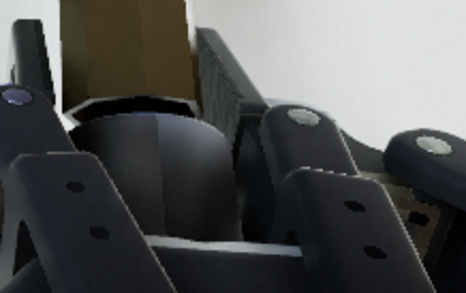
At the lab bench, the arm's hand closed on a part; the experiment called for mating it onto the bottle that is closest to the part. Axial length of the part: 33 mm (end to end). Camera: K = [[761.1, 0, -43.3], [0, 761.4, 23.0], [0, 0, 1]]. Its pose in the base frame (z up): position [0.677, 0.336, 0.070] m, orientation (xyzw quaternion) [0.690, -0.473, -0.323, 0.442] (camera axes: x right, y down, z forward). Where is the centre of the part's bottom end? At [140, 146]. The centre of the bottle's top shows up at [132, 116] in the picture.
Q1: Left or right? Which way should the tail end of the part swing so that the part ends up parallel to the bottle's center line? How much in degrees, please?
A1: 0.3 degrees right
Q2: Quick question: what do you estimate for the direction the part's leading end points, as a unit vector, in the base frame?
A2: [-0.12, -0.09, -0.99]
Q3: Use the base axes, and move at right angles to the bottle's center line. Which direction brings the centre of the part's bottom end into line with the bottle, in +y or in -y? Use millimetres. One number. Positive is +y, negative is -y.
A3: 1.0
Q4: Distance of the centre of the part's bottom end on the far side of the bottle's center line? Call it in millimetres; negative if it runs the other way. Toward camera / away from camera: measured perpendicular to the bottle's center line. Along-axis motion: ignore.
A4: 0.4
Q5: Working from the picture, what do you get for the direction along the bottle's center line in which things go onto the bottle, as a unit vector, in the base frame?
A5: [0.00, 0.00, -1.00]
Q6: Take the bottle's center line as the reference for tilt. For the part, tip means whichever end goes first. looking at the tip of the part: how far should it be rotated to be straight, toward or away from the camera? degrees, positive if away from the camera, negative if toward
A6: -8.7°
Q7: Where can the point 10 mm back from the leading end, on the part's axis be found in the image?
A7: [143, 199]
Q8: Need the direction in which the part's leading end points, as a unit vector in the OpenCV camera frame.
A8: [0.07, -0.85, 0.53]
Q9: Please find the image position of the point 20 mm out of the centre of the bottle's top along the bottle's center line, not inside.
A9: [140, 227]
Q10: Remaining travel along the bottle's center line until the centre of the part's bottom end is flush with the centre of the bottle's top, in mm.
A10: 5.5 mm
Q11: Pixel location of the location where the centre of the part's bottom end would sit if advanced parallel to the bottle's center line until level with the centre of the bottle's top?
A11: [138, 116]
